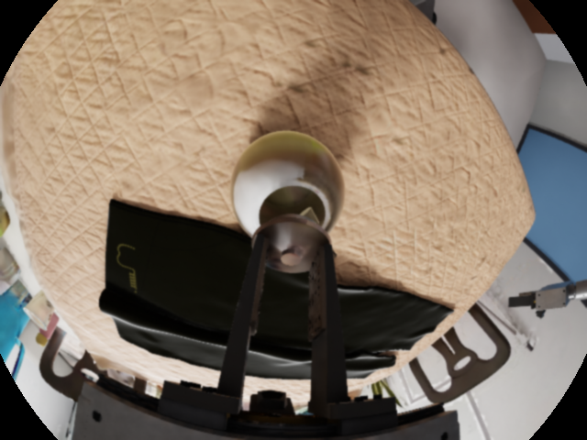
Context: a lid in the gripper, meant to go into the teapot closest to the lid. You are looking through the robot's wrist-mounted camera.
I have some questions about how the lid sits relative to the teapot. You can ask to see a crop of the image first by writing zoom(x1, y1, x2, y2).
zoom(190, 160, 340, 310)
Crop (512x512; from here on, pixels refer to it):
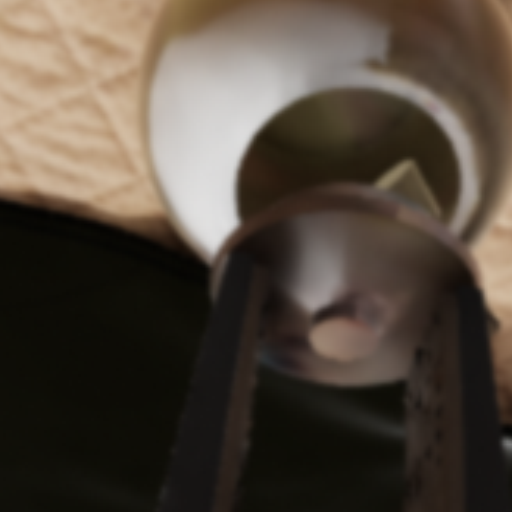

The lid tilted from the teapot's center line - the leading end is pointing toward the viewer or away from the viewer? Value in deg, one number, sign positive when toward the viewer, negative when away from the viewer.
11.1

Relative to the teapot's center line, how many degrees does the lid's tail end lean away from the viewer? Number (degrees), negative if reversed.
11.1

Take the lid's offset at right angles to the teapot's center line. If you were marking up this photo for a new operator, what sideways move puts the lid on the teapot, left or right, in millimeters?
Right, 2.1 mm

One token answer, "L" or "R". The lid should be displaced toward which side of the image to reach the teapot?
R

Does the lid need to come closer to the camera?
Yes.

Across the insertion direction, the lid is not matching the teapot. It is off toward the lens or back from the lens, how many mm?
Back from the lens, 10.3 mm.

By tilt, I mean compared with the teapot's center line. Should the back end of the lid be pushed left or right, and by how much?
Right, 9.7°

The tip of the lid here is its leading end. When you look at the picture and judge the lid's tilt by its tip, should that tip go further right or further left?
The tip should go further left.

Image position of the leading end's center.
(348, 260)

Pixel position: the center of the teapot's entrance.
(349, 194)

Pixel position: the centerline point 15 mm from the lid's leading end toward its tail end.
(344, 327)

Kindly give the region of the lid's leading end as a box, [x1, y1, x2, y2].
[248, 183, 449, 323]

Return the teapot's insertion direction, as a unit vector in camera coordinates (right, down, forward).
[-0.10, -0.50, 0.86]

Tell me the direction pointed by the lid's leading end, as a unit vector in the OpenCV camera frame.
[0.04, -0.67, 0.74]

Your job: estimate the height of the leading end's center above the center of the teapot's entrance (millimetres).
4.6 mm

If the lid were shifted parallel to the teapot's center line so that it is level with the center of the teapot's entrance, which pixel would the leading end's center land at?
(346, 245)

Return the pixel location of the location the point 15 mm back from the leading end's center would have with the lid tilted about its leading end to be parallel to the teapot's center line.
(357, 313)
